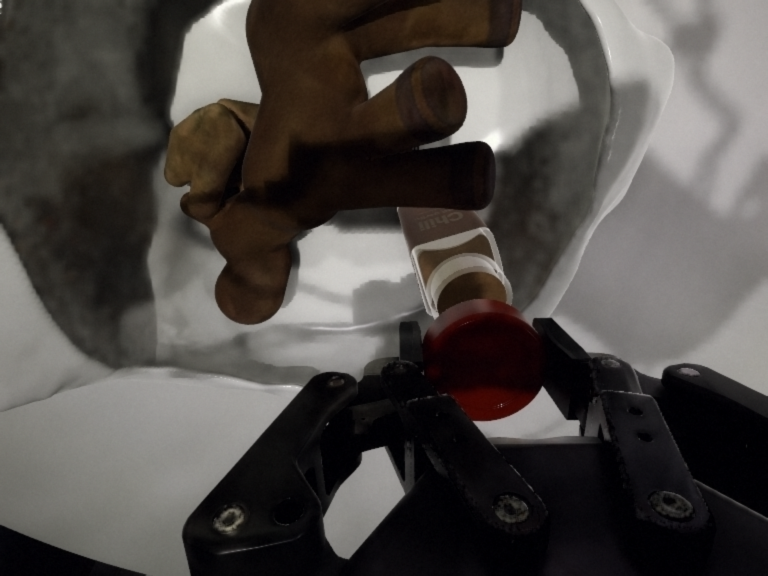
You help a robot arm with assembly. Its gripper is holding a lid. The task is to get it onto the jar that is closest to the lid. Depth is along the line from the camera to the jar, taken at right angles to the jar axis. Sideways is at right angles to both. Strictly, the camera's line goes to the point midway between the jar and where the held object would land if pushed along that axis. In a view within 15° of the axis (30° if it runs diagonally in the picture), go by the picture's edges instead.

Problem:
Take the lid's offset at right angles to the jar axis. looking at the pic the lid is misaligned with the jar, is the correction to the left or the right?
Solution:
to the right

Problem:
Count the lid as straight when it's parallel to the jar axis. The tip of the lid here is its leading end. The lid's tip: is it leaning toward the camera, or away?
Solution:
away

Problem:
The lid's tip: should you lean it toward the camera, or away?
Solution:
toward
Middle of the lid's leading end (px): (478, 351)
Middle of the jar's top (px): (472, 303)
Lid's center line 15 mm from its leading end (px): (486, 371)
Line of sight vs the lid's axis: 29 deg
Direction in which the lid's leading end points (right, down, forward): [0.02, -0.31, 0.95]
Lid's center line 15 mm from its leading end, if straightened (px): (489, 377)
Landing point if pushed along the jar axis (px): (457, 303)
